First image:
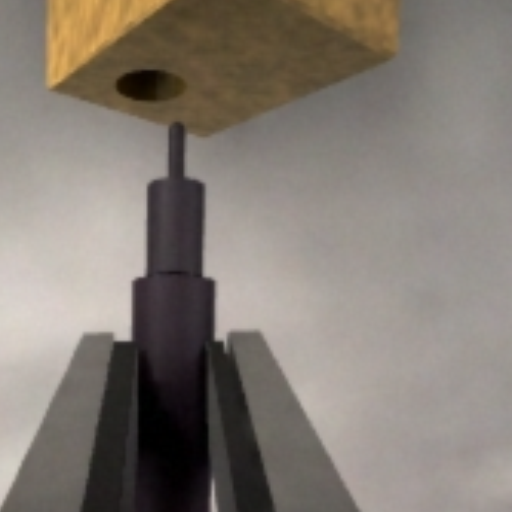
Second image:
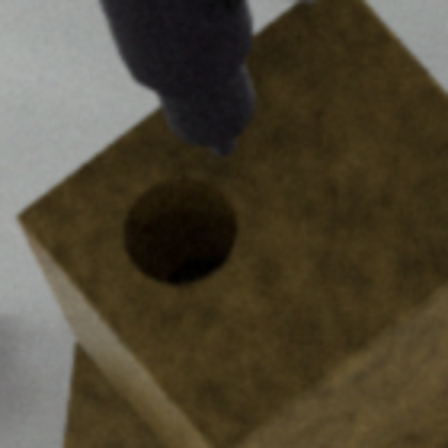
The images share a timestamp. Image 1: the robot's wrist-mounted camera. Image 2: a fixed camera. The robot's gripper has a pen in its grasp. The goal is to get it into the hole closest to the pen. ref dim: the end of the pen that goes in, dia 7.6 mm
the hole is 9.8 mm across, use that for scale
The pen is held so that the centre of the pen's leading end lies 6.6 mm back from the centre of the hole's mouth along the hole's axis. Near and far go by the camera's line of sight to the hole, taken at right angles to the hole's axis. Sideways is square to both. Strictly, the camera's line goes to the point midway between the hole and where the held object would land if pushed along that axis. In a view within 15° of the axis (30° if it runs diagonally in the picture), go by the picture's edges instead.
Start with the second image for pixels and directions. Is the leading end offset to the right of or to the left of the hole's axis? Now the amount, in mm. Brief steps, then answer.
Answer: Leading end at (225, 150), hole at (180, 231)
Gap along the axis ≈ 6.6 mm
Pushed straight in, it lands at (238, 182)
Its miss has a component of 72.0 px to the right
Scale that way ≈ 11.79 px/mm
Offset = 72.0 / 11.79 = 6.1 mm
Answer: 6.1 mm right

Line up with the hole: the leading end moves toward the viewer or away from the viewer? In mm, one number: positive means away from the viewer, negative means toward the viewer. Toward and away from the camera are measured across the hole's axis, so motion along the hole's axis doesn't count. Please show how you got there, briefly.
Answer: The second image: leading end at (225, 150), hole at (180, 231)
The first image: leading end at (177, 122), hole at (150, 86)
Let g be the gap along the axis, d the offset away from the second image's camera, and s the offset to the right in the second image
s ≈ 6.1 mm
In the second image it looks 4.7 mm out along the axis: 0.44 g + 0.9 d - 0.01 s = 4.7
In the first image it looks 4.0 mm out along the axis: 0.92 g - 0.31 d - 0.24 s = 4.0
Solving: g = 6.6 mm, d = 2.0 mm
Answer: -2.0
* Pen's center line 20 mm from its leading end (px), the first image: (174, 276)
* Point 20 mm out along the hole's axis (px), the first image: (147, 234)
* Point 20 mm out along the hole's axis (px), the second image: (137, 132)
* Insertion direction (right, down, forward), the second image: [0.16, 0.39, 0.91]
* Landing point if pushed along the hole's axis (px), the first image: (178, 68)

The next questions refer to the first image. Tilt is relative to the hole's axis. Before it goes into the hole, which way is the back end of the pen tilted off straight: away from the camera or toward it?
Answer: The back end is tilted 2° toward the camera.

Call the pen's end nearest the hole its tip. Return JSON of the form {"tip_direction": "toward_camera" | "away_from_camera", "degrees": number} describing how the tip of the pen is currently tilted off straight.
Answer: {"tip_direction": "away_from_camera", "degrees": 2}
